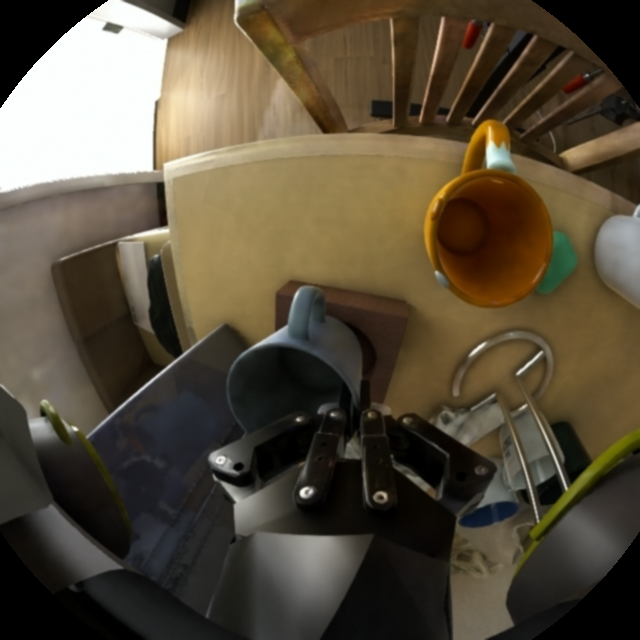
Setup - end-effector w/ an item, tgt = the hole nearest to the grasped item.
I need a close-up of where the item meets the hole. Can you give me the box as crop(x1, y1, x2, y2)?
crop(200, 260, 420, 480)
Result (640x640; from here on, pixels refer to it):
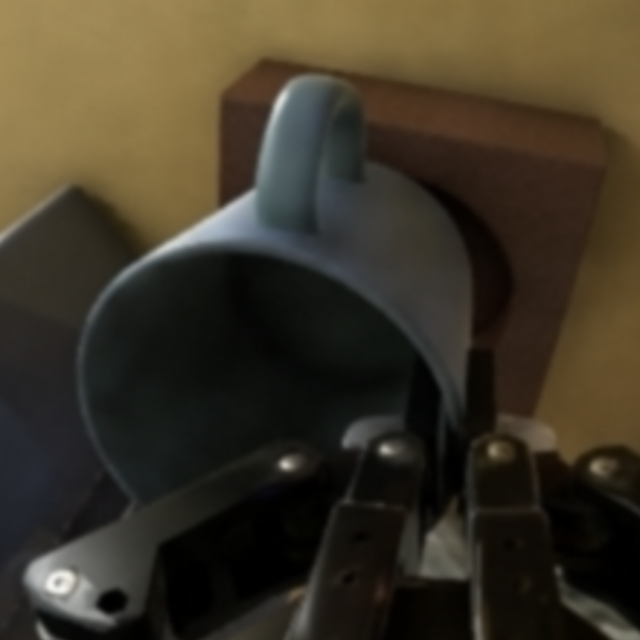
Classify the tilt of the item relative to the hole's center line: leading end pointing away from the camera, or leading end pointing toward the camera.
away
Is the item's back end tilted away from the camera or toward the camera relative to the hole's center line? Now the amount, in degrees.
toward, 10 deg
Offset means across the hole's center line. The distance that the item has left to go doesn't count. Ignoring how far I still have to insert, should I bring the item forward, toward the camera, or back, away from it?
I should bring it back.
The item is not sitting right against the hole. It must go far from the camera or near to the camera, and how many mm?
Far from the camera, by 6.7 mm.
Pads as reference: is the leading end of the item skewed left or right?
right
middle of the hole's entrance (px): (384, 288)
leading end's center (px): (347, 277)
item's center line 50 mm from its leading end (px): (305, 351)
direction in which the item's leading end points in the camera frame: [0.22, -0.26, 0.94]
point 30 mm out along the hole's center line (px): (363, 342)
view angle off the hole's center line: 36 deg
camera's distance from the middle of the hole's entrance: 25.6 cm
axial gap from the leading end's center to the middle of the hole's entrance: 11.7 mm
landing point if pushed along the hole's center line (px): (356, 258)
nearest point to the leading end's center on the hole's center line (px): (377, 308)
